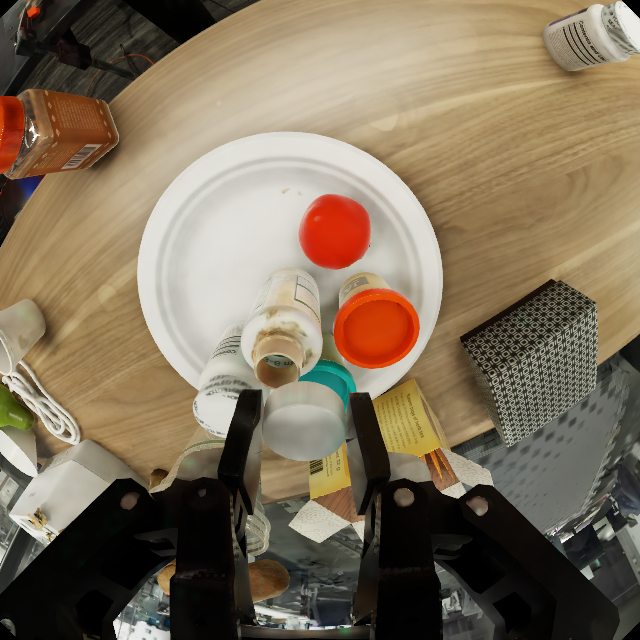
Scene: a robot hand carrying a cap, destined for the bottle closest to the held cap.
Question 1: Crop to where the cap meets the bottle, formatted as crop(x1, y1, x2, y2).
crop(230, 270, 420, 460)
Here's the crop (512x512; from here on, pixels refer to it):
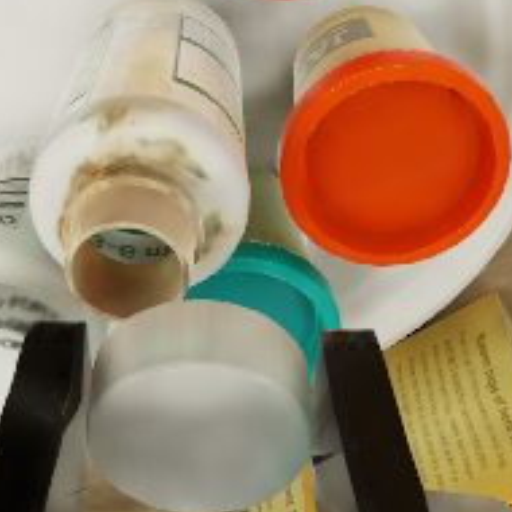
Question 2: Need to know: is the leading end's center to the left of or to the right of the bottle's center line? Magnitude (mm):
Right, 12.3 mm
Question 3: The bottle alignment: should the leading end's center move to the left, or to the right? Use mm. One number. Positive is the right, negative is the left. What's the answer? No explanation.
-12.3
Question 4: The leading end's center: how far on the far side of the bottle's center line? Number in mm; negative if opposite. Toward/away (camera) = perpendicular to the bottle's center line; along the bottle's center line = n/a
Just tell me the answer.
-11.2
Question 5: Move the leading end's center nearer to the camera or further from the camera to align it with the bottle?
Further
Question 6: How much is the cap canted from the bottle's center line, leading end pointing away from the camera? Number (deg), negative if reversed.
+1.4
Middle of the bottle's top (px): (126, 275)
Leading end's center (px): (200, 382)
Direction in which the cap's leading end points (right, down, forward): [-0.02, -0.43, 0.90]
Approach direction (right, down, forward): [-0.01, -0.46, 0.89]
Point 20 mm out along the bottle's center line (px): (112, 356)
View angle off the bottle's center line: 37.6 deg
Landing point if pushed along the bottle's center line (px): (207, 229)
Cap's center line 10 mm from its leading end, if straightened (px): (198, 441)
